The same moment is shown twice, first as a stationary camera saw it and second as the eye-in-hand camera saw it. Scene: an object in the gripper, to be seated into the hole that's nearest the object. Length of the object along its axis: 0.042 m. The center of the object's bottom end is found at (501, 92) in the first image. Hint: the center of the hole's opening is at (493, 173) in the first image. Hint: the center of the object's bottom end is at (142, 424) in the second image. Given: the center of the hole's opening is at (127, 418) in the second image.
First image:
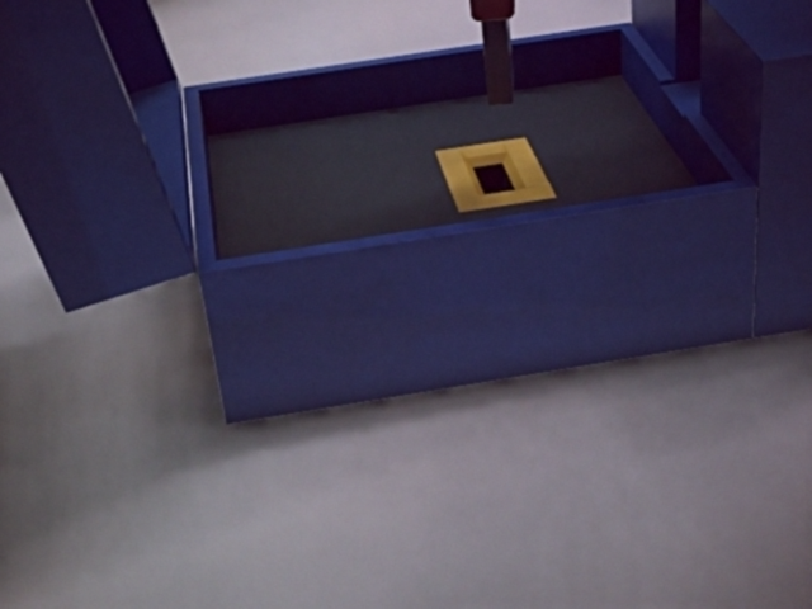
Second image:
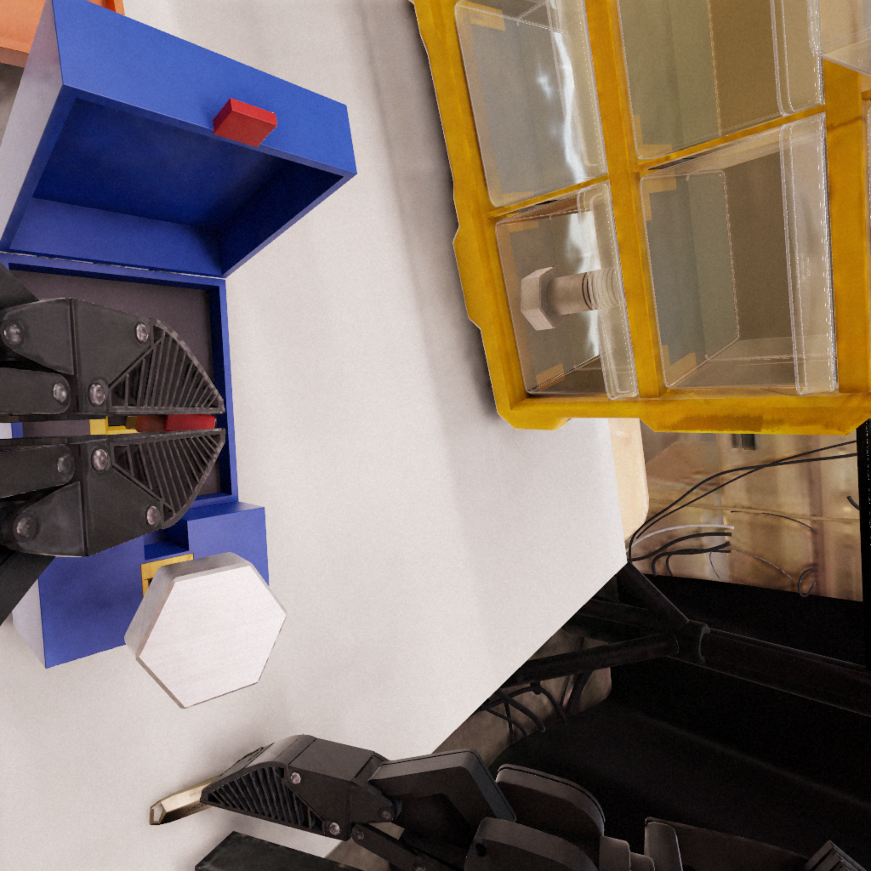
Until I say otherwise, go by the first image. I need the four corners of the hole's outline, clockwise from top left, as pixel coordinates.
(466, 159), (506, 153), (522, 187), (481, 193)

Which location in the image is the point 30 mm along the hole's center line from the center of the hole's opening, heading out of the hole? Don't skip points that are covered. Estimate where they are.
(483, 20)

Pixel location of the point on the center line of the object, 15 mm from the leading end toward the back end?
(494, 13)

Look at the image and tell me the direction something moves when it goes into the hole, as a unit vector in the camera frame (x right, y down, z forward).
[0.09, 0.85, 0.52]

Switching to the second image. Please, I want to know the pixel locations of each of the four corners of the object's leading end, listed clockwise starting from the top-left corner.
(126, 416), (159, 421), (157, 433), (124, 428)

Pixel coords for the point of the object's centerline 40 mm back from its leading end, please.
(188, 423)

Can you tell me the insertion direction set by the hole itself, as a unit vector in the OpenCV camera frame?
[-0.71, -0.02, 0.71]

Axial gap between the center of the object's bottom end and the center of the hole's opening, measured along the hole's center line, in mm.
15.8 mm

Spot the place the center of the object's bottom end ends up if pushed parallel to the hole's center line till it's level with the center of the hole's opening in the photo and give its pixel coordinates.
(128, 424)

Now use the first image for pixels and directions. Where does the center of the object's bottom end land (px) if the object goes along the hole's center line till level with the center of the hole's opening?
(506, 170)

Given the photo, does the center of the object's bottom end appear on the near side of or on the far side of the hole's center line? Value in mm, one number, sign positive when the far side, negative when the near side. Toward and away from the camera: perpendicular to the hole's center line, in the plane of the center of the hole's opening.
0.5

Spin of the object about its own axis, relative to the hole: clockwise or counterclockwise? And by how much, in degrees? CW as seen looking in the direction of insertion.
Clockwise, 13°

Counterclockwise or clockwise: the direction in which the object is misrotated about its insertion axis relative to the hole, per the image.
clockwise

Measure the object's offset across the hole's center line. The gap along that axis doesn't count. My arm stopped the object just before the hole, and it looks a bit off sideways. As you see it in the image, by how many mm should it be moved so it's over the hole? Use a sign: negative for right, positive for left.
+2.4 mm

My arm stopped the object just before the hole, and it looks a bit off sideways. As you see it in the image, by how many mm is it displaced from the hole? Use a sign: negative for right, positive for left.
-2.4 mm

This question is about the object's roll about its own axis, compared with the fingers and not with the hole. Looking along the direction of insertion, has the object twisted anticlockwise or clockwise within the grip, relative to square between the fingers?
clockwise

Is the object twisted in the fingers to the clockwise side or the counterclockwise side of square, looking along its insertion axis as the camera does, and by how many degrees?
the clockwise side, 12 degrees

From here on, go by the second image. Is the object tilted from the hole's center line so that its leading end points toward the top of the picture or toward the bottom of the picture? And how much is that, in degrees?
Down, 1°

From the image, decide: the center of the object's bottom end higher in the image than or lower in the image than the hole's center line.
Lower

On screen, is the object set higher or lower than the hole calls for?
lower

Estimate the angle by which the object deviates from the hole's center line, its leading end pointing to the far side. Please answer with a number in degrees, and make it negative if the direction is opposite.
-1
